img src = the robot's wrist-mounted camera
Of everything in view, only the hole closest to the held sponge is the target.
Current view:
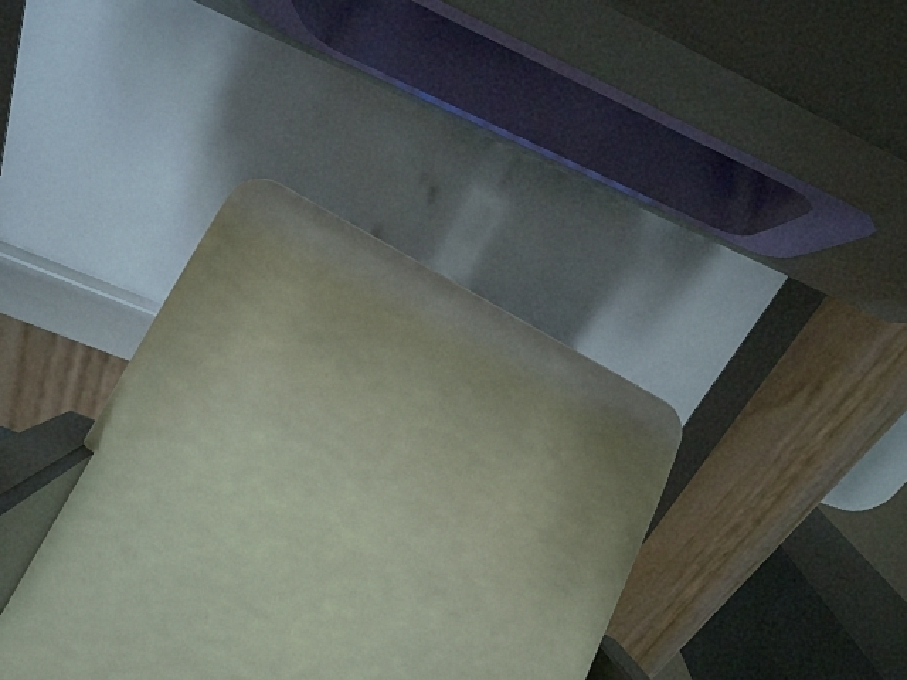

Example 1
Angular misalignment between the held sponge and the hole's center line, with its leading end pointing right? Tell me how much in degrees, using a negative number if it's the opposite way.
4

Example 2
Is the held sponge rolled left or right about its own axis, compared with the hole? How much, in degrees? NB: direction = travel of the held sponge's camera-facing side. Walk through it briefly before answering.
Across its leading end, its midline runs from (262,183) to (671,413)
Matched to the hole, that would run from (264,191) to (684,414)
So it's rolled about 5° right
=> 5° right

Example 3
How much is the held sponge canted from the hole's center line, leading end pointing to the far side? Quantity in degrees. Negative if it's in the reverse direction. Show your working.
Leading end at (487,310)
50 mm back along its center line: (331,635)
If it were straight, that would be at (364,619)
The difference has a component of 32.9 px to the near side
At about 3.89 px/mm, that's 32.9 / 3.89 = 8.5 mm
Its rear end leans asin(8.5 / 50) = 10° that way, so its leading end points to the far side
=> 10

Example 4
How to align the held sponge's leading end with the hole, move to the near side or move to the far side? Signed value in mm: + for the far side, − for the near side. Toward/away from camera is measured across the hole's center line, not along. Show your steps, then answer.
Leading end at (487,310), hole at (550,116)
Gap along the axis ≈ 27.8 mm
Pushed straight in, it lands at (556,137)
Its miss has a component of 17.1 px to the far side
Scale that way ≈ 2.91 px/mm
Offset = 17.1 / 2.91 = 5.9 mm
=> -5.9
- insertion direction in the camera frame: [0.37, -0.93, 0.00]
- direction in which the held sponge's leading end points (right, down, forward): [0.43, -0.89, 0.16]
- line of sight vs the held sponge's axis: 76°
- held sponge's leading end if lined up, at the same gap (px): (476,302)
